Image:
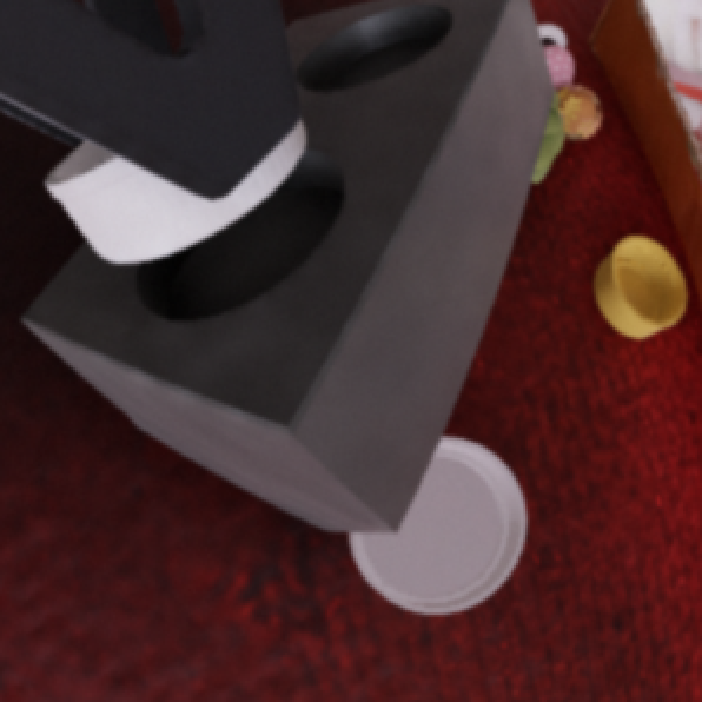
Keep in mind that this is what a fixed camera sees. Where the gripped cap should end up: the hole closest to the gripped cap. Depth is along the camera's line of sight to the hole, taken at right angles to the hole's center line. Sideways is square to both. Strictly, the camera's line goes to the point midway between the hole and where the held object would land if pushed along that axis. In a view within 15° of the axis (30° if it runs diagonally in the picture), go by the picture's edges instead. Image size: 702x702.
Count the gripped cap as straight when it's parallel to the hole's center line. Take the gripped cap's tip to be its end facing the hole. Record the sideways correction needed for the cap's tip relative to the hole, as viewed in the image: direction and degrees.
Right, 4°

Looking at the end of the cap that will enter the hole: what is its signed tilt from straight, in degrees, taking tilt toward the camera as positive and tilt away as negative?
8°

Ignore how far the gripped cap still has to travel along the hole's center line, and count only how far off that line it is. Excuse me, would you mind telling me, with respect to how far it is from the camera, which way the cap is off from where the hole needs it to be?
Too far from the camera

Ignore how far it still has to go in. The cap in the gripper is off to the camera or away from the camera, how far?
Away from the camera, 1.2 mm.

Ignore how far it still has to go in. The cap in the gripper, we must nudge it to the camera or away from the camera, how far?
To the camera, 1.2 mm.

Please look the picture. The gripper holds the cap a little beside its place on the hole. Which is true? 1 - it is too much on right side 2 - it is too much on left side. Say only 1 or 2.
2
